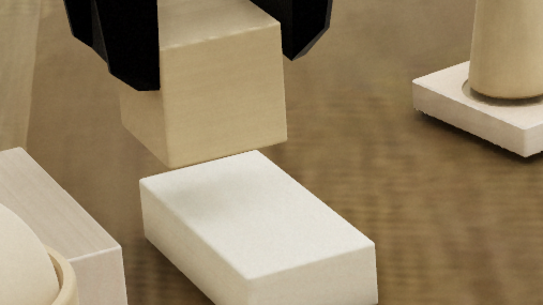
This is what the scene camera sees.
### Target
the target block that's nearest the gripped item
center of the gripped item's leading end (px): (203, 133)
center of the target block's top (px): (252, 209)
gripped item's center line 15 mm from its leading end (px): (199, 70)
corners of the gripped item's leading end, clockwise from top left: (121, 125), (236, 99), (288, 142), (169, 170)
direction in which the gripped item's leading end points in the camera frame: [0.04, 0.91, 0.42]
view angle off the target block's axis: 65°
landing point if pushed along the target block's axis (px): (209, 198)

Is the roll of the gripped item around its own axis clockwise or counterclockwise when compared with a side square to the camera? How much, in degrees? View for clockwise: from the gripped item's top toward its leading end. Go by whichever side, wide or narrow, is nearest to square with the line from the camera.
21° counterclockwise

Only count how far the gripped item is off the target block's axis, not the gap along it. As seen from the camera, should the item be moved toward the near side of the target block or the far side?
near

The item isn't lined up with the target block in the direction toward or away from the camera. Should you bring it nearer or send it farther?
Nearer

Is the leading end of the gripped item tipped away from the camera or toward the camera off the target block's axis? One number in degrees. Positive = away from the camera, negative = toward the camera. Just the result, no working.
1
